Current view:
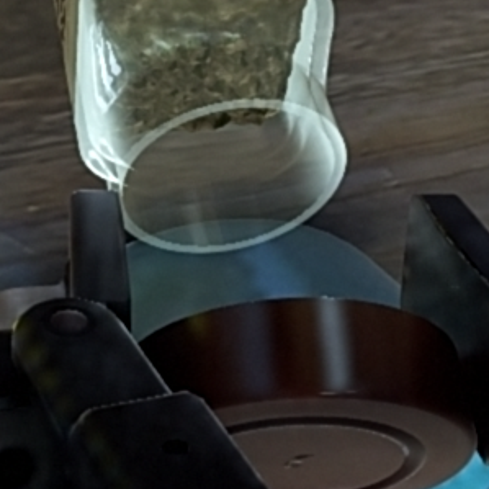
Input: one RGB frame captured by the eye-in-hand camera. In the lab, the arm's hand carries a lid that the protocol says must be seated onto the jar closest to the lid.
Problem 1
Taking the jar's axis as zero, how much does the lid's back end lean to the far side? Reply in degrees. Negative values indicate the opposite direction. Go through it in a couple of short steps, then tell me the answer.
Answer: Leading end at (284, 372)
10 mm back along its center line: (293, 446)
If it were straight, that would be at (304, 442)
The difference has a component of 2.5 px to the far side
At about 3.44 px/mm, that's 2.5 / 3.44 = 0.7 mm
Its back end leans asin(0.7 / 10) = 4° that way, so its leading end points to the near side
So: 4

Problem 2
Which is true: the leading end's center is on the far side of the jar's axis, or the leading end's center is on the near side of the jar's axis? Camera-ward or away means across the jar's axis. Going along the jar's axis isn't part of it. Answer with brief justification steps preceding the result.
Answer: Leading end at (284, 372), jar at (228, 181)
Gap along the axis ≈ 37.7 mm
Pushed straight on, it lands at (224, 158)
Its miss has a component of 23.8 px to the near side
Scale that way ≈ 3.89 px/mm
Offset = 23.8 / 3.89 = 6.1 mm
So: near side

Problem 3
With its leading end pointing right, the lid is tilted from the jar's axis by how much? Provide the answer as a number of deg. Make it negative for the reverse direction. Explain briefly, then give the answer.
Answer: Leading end at (284, 372)
10 mm back along its center line: (293, 446)
If it were straight, that would be at (304, 442)
The difference has a component of 11.7 px left
At about 7.89 px/mm, that's 11.7 / 7.89 = 1.5 mm
Its back end leans asin(1.5 / 10) = 9° that way, so its leading end points right
So: 9
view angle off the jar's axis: 53°
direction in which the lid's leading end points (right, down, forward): [0.01, -0.79, 0.62]
